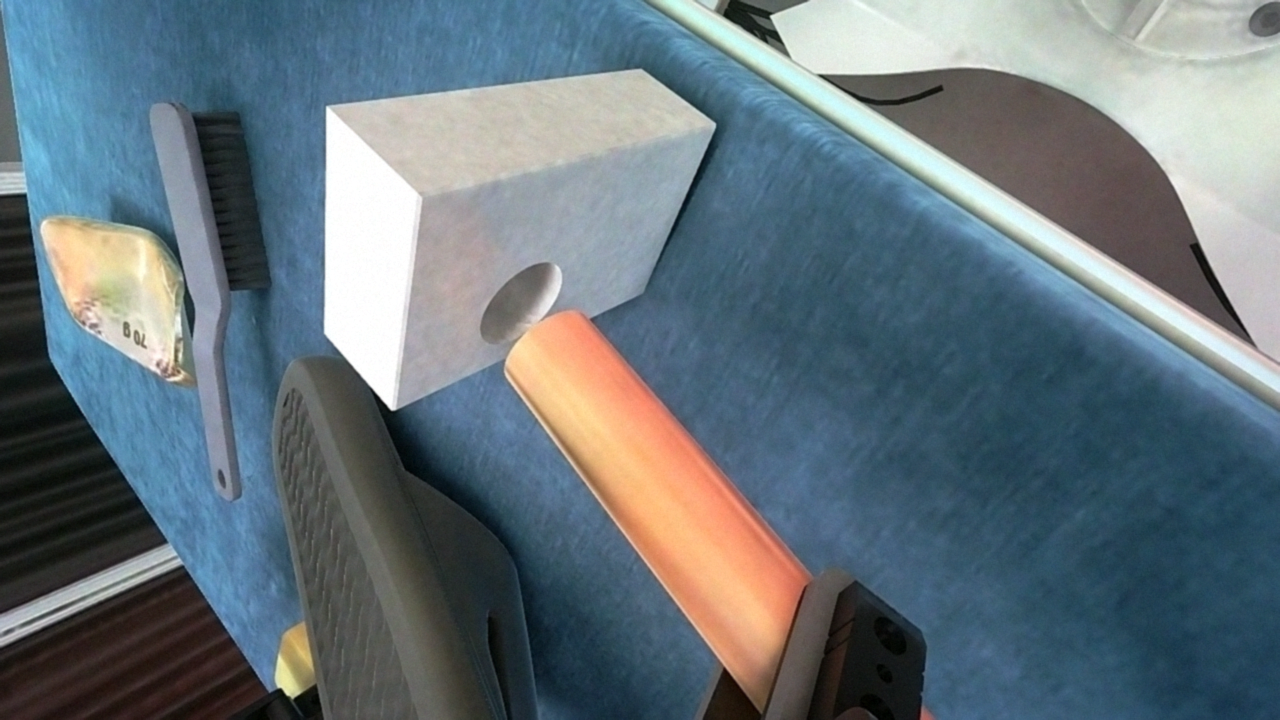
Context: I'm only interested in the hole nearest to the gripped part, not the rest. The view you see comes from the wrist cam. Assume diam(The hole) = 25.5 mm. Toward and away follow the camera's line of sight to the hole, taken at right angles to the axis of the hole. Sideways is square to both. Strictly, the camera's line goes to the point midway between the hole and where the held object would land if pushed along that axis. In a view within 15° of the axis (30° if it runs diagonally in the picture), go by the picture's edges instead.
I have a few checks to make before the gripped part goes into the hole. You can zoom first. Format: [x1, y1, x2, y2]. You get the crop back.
[370, 110, 860, 600]
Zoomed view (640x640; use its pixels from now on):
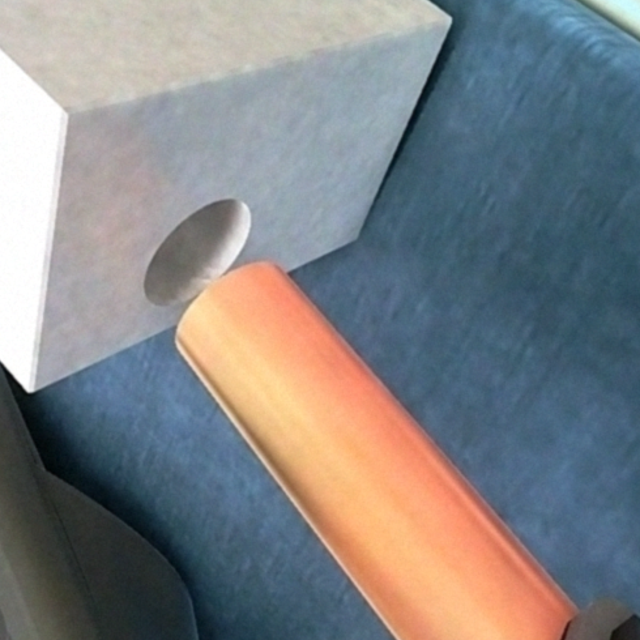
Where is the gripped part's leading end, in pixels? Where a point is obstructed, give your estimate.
(229, 307)
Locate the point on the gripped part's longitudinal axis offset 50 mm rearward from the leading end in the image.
(399, 516)
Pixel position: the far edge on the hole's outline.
(221, 275)
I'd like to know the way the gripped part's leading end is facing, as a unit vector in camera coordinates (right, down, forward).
[-0.61, -0.70, 0.36]
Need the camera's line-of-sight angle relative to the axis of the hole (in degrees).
62°
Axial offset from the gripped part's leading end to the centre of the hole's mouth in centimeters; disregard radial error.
1.10 cm
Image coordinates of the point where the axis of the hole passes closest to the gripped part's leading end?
(237, 291)
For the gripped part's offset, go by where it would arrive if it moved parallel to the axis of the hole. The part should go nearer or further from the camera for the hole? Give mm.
Nearer, 2.7 mm.
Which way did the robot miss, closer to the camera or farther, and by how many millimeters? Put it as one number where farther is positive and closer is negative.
+2.7 mm
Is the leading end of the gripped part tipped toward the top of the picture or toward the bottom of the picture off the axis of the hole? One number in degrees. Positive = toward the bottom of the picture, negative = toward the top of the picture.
-6
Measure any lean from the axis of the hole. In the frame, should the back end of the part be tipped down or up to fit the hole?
up
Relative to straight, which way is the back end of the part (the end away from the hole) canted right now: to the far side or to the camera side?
Camera side
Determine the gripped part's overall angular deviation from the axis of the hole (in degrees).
6°
